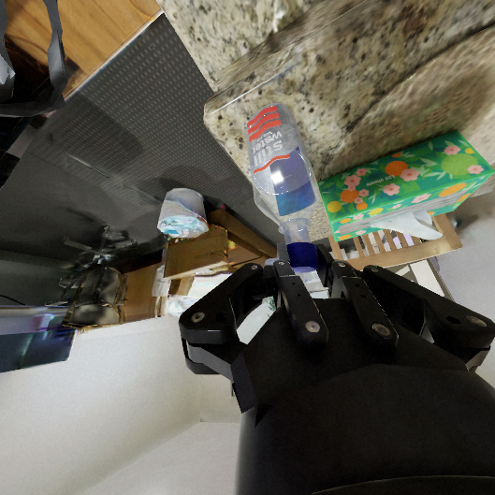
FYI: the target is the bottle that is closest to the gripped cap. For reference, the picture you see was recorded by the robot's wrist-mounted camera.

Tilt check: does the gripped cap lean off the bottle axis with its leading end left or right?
right
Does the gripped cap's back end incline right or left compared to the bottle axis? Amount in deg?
left, 9 degrees
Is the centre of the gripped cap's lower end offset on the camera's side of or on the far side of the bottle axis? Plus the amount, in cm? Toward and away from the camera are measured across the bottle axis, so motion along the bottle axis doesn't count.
Hard to tell from this view: probably between 1.0 cm to the camera's side and 0.2 cm to the far side. A closer look or another angle would help.
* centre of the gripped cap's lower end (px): (300, 247)
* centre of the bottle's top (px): (298, 244)
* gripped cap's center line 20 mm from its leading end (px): (301, 269)
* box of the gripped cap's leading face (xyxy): [284, 241, 316, 252]
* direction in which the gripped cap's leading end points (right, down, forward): [0.02, -0.90, 0.43]
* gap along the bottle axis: 0.4 cm
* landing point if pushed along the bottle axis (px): (299, 243)
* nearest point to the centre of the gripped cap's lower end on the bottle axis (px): (299, 248)
